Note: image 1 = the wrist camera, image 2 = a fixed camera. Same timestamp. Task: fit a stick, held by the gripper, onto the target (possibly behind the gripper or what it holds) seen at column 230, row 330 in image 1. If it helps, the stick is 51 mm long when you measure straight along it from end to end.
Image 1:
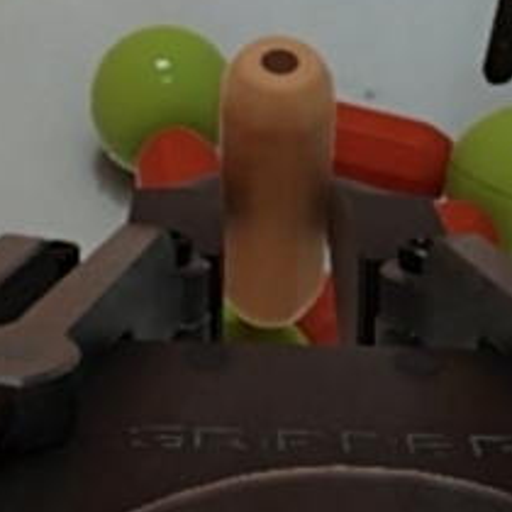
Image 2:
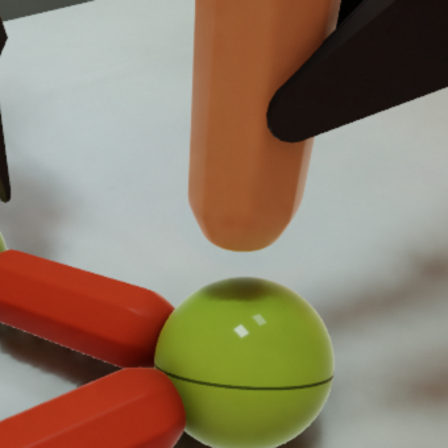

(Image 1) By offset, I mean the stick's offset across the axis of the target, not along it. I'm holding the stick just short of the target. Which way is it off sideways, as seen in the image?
Right.

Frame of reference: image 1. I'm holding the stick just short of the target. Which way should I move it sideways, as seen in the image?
Left.

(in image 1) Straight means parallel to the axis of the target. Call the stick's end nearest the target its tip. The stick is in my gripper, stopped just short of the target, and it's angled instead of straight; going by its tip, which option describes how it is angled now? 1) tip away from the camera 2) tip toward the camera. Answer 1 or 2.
1

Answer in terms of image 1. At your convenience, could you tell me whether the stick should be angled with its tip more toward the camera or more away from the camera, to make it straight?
Toward
